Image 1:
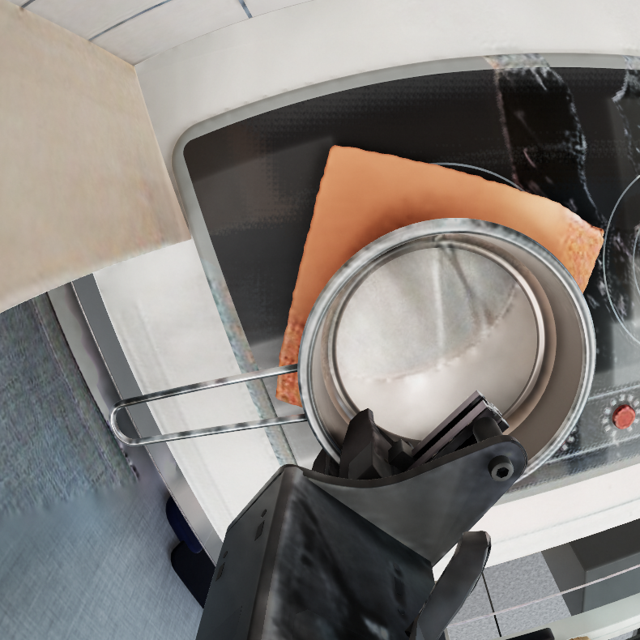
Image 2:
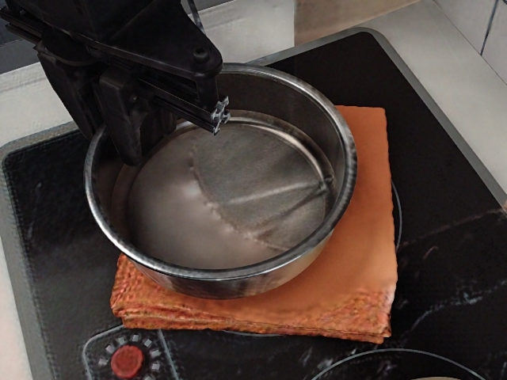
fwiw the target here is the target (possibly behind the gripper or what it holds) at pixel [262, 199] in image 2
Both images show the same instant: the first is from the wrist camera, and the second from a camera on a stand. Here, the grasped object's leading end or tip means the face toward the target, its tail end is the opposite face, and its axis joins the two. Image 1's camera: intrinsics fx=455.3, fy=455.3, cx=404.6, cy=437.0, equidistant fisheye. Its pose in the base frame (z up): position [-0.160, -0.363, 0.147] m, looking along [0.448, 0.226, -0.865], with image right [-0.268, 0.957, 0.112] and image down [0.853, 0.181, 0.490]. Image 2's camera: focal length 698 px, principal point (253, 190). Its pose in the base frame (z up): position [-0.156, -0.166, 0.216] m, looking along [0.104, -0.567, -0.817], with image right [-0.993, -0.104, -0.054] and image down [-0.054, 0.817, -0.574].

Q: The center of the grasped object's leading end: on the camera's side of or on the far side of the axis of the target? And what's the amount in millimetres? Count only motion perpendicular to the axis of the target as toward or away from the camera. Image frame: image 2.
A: Camera's side, 1 mm

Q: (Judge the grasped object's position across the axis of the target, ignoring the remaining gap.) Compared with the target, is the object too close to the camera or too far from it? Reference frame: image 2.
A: Too close

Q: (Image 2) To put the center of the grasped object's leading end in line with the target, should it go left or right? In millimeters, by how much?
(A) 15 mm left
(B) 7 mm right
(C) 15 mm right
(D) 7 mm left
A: C

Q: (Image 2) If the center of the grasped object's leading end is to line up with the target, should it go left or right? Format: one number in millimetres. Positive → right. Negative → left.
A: +15
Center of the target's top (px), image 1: (439, 310)
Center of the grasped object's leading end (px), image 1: (440, 350)
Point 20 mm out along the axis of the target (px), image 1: (450, 324)
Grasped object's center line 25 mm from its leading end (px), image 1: (454, 373)
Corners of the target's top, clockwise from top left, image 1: (331, 132), (607, 225), (517, 456), (270, 409)
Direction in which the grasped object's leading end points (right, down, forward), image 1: [-0.11, -0.48, 0.87]
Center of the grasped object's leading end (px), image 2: (225, 203)
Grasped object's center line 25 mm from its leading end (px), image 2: (220, 165)
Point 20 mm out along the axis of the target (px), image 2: (260, 170)
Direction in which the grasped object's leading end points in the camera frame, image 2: [0.04, 0.58, 0.81]
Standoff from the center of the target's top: 2 mm
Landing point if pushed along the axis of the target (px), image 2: (226, 206)
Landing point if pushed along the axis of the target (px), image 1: (439, 348)

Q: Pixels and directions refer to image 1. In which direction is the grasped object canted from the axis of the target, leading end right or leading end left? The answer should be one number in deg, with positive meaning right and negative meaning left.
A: 0
